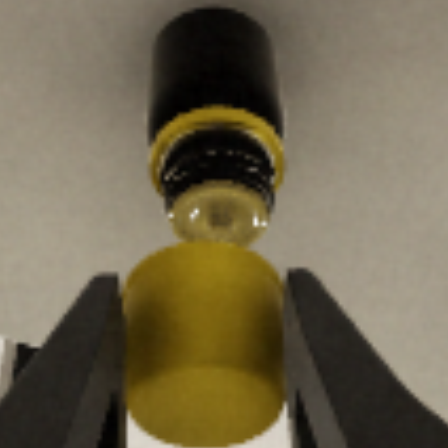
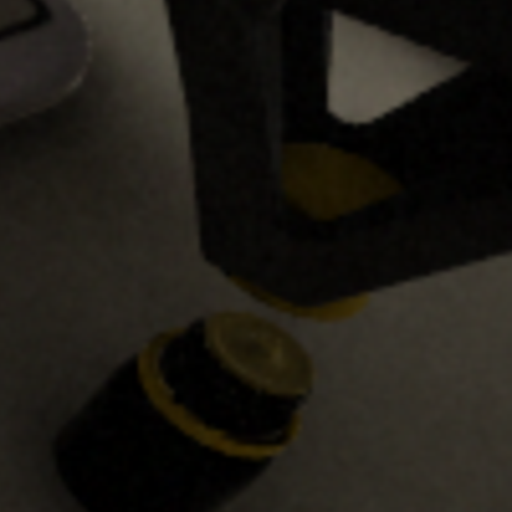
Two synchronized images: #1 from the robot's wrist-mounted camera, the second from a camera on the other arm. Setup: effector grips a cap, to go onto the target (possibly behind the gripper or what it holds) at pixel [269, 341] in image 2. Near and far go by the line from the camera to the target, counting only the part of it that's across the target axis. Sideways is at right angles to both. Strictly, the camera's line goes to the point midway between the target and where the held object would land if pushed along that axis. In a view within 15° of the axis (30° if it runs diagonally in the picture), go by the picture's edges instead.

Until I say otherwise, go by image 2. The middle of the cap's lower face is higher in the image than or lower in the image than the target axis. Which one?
higher

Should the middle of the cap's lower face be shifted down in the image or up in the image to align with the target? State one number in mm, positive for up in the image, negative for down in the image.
-6.0

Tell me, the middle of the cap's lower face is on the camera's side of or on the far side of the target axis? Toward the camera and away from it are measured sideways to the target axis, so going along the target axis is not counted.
camera's side
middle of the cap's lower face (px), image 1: (203, 297)
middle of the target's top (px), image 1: (220, 234)
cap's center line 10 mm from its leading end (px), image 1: (204, 354)
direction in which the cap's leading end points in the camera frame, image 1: [-0.03, -0.49, 0.87]
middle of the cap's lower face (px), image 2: (282, 262)
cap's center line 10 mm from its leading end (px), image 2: (313, 224)
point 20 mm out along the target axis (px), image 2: (340, 274)
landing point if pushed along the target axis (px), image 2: (220, 325)
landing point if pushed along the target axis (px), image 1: (201, 203)
